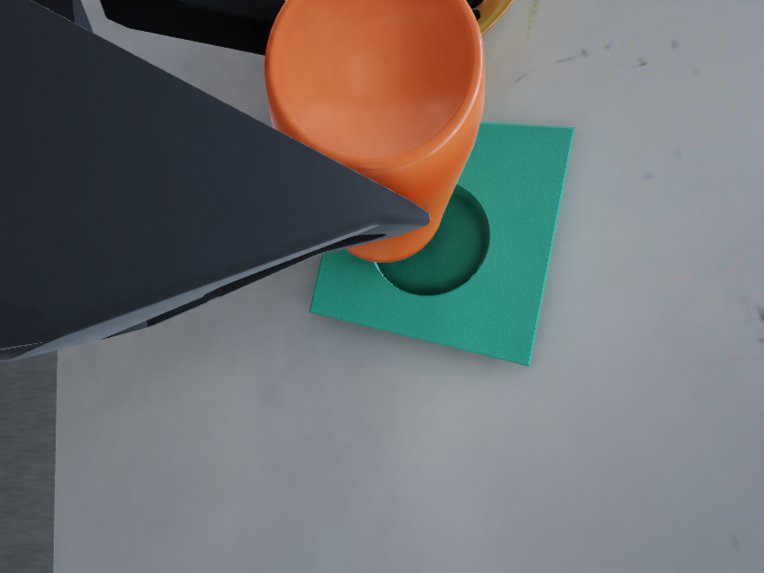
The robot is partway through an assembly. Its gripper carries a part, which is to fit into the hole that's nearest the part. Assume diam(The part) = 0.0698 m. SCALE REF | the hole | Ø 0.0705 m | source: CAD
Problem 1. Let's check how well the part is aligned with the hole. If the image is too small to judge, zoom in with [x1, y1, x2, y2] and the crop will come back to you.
[210, 0, 630, 420]
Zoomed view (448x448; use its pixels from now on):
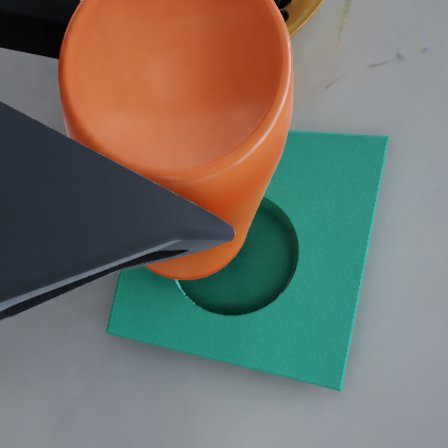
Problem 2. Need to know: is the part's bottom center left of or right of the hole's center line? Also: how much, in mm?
Left, 19.5 mm
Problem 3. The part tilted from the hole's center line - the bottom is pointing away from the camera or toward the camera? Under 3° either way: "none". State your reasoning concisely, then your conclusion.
Bottom at (185, 217)
50 mm back along its center line: (181, 165)
If it were straight, that would be at (159, 157)
The difference has a component of 13.8 px toward the camera
At about 2.63 px/mm, that's 13.8 / 2.63 = 5.2 mm
Its rear end leans asin(5.2 / 50) = 6° that way, so its bottom points away from the camera
Answer: Away
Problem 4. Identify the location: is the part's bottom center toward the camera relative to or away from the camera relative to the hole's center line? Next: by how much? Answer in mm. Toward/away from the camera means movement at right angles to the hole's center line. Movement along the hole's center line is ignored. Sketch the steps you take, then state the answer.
Bottom at (185, 217), hole at (231, 252)
Gap along the axis ≈ 8.0 mm
Pushed straight in, it lands at (187, 222)
Its miss has a component of 40.7 px away from the camera
Scale that way ≈ 1.69 px/mm
Offset = 40.7 / 1.69 = 24.1 mm
Answer: Away, 24.1 mm
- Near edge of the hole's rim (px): (247, 313)
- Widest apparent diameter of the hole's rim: 130 px
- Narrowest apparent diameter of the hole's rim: 123 px
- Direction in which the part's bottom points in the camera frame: [0.03, 0.01, 1.00]
